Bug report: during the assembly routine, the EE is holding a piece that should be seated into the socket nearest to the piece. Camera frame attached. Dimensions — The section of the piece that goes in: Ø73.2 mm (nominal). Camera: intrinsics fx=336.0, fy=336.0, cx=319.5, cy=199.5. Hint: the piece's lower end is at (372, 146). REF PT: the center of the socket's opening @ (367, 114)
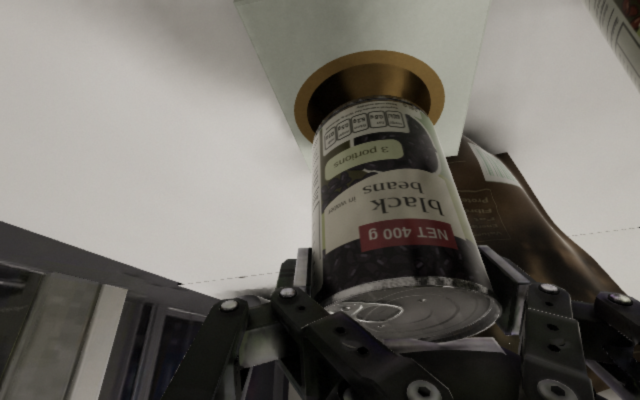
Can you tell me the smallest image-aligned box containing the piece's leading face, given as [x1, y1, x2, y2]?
[312, 94, 433, 185]
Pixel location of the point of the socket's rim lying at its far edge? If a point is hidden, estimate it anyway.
(370, 150)
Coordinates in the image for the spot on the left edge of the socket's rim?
(308, 121)
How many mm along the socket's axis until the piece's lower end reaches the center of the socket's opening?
20.1 mm
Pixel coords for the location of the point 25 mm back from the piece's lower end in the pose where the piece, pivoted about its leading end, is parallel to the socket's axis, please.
(375, 181)
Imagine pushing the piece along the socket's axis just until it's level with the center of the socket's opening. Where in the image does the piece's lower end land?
(369, 120)
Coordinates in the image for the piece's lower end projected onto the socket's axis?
(369, 139)
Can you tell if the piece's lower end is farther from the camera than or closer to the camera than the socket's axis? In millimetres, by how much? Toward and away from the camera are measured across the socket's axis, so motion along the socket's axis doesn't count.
6.2 mm farther
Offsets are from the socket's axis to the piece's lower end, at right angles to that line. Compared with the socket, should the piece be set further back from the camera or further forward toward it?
Further forward
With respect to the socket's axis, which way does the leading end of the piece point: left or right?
left
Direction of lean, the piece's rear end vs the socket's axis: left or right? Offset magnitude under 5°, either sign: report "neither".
neither
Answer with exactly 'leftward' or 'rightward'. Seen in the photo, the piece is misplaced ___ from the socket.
rightward
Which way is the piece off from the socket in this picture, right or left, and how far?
Right, 1.1 mm
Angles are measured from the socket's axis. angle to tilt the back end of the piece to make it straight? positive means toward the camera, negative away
-10°
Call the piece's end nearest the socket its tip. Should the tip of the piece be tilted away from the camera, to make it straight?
No
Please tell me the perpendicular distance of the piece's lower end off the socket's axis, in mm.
6.3
